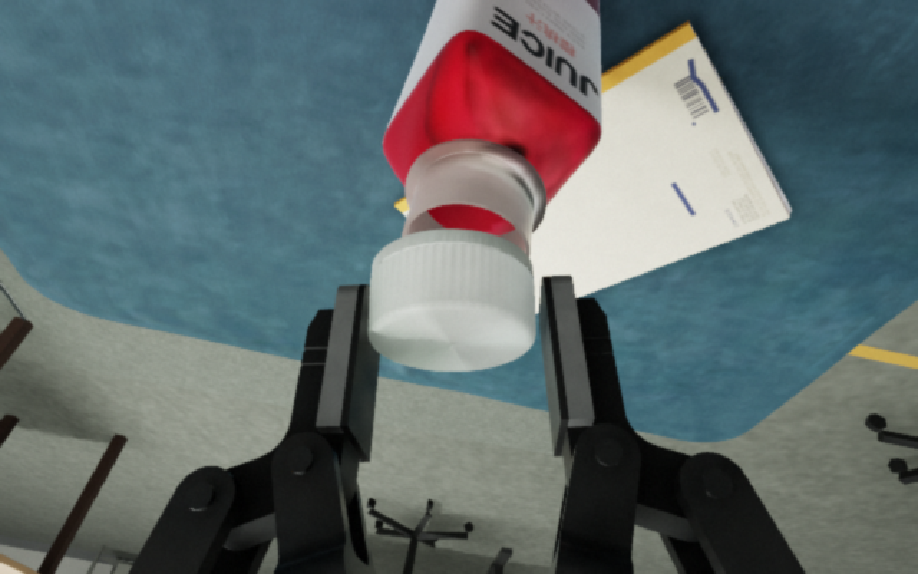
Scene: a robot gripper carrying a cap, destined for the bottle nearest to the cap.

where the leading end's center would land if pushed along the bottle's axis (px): x=457, y=248
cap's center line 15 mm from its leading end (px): x=452, y=327
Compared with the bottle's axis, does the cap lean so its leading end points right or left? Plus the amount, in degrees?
left, 10°
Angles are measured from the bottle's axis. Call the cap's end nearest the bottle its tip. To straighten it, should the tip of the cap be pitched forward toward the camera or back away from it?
The tip should be pitched back away from the camera.
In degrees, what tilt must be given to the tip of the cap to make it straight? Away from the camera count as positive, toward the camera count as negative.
+10°
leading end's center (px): x=452, y=273
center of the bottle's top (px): x=465, y=250
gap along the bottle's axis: 8.9 mm
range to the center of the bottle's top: 15.0 cm
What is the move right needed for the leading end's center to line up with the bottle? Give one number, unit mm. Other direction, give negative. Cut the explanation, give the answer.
+2.1
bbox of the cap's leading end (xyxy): [371, 227, 532, 309]
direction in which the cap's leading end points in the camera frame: [-0.01, -0.88, 0.48]
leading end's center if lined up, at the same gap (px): x=460, y=275
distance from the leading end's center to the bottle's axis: 2.1 mm
